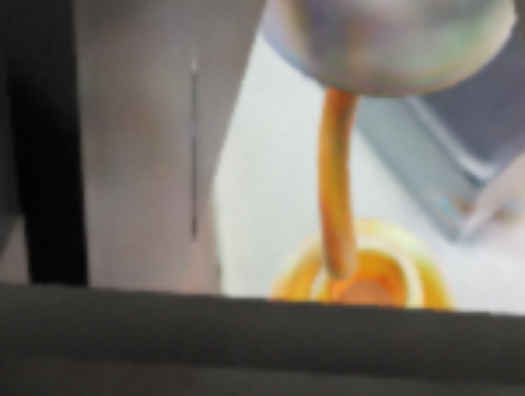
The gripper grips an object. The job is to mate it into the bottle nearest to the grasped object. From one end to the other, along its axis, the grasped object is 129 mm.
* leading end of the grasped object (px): (340,265)
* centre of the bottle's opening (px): (370,288)
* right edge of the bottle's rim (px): (407,296)
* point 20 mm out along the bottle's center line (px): (378,253)
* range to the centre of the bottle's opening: 22.0 cm
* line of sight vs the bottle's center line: 17°
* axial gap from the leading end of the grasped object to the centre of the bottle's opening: 5 mm
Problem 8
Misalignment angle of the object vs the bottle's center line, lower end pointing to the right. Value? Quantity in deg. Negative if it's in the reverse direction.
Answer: 1
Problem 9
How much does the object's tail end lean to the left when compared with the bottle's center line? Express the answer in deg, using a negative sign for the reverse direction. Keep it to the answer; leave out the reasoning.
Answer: 1
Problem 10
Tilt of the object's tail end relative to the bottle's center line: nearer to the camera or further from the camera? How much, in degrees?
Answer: further, 7°
